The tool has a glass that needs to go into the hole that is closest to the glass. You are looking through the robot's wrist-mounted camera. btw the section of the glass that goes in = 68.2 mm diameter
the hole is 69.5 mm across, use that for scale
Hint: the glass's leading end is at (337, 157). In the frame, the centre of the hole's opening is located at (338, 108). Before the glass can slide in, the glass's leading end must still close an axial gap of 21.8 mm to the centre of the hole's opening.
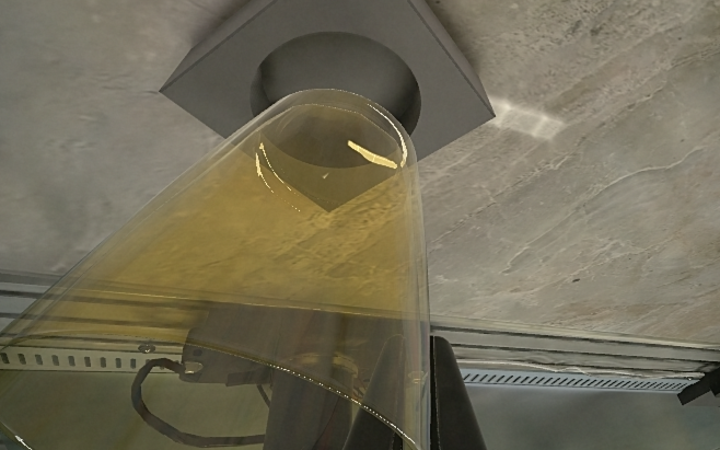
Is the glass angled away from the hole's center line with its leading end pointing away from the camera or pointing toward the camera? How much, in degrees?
Away, 3 degrees
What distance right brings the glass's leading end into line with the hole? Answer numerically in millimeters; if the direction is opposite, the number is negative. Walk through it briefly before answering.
Leading end at (337, 157), hole at (338, 108)
Gap along the axis ≈ 21.8 mm
Pushed straight in, it lands at (340, 122)
Its miss has a component of 3.6 px right
Scale that way ≈ 2.42 px/mm
Offset = 3.6 / 2.42 = 1.5 mm
Answer: -1.5
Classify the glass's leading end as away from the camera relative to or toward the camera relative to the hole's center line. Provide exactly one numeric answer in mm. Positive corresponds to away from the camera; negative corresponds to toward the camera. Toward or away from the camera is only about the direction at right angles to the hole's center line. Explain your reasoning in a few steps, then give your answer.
Leading end at (337, 157), hole at (338, 108)
Gap along the axis ≈ 21.8 mm
Pushed straight in, it lands at (340, 122)
Its miss has a component of 13.7 px away from the camera
Scale that way ≈ 1.89 px/mm
Offset = 13.7 / 1.89 = 7.2 mm
Answer: 7.2
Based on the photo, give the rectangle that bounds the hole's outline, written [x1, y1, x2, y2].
[250, 31, 420, 168]
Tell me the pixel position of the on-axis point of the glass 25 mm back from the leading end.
(317, 203)
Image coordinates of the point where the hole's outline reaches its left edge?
(249, 100)
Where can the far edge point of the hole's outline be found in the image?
(332, 168)
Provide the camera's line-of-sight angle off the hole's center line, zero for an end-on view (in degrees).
36 degrees
